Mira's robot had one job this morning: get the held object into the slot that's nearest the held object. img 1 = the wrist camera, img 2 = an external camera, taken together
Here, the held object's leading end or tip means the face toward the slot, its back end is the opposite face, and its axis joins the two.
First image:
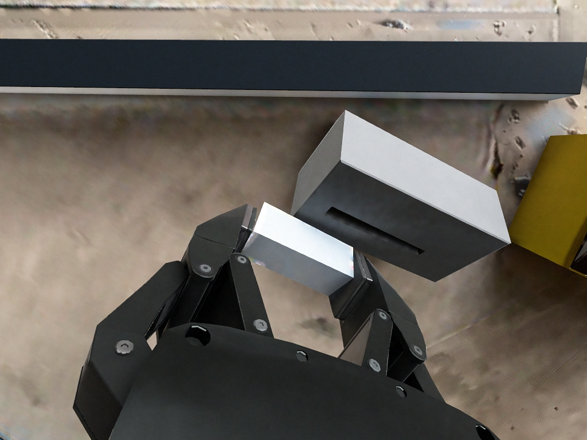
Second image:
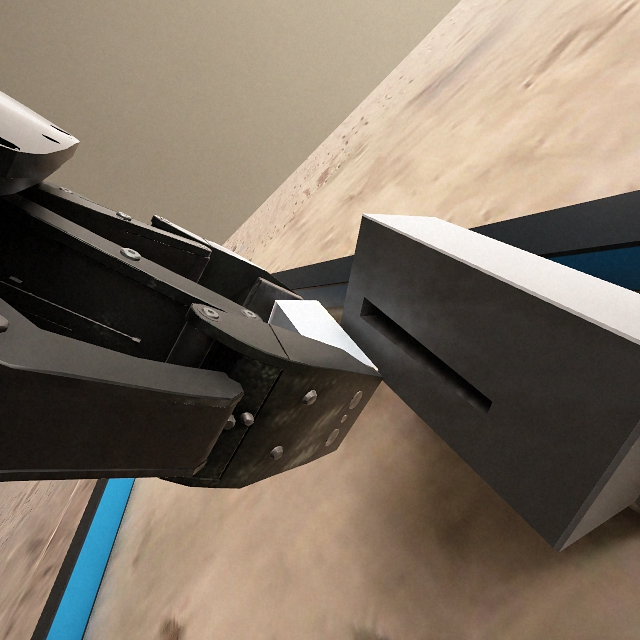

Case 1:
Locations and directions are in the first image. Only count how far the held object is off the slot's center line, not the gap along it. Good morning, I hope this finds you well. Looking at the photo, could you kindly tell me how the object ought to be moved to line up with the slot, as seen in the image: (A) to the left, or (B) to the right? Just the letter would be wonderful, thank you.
B
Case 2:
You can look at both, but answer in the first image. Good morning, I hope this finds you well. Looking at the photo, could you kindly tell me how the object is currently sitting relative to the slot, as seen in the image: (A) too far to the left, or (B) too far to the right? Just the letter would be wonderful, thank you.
A
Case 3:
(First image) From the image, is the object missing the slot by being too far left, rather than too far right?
Yes
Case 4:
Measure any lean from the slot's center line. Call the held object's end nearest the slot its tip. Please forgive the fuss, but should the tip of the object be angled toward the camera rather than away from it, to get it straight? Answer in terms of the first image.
Yes
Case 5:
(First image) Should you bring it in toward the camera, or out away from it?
Out away from it
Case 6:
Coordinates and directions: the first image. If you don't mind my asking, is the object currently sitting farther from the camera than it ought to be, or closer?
closer
